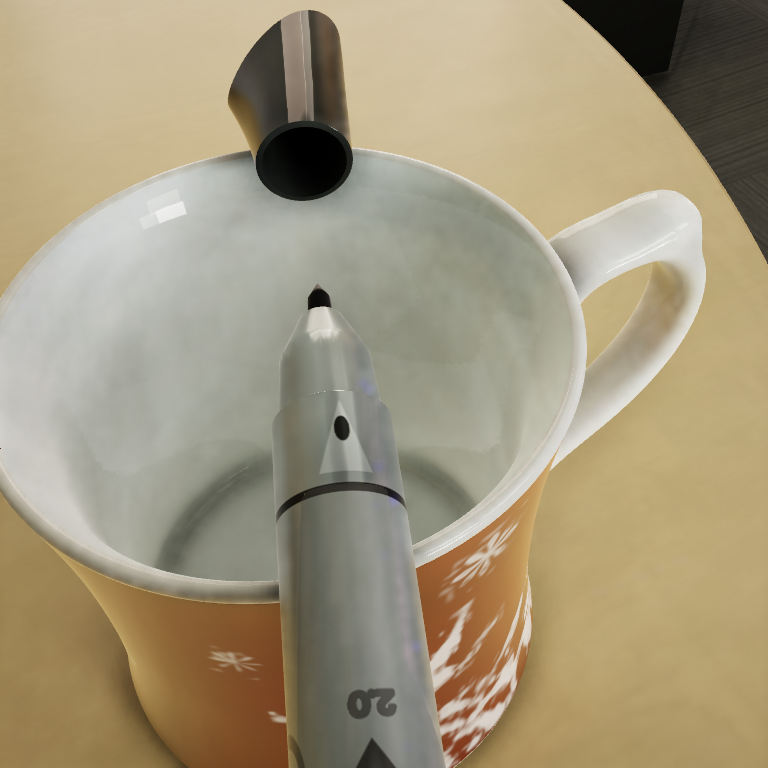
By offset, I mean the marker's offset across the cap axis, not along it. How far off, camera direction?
3.4 mm too close to the camera.
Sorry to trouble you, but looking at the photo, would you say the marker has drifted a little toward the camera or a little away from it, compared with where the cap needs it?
toward
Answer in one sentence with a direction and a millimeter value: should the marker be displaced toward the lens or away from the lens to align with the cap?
It should be displaced 3.4 mm away from the lens.
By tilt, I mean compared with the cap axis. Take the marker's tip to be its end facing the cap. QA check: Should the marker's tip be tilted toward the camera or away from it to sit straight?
The tip should be tilted 4° away from the camera.
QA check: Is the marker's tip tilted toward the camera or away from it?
The tip is tilted 4° toward the camera.
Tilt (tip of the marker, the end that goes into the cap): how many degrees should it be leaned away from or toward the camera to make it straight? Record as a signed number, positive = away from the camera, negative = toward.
4°
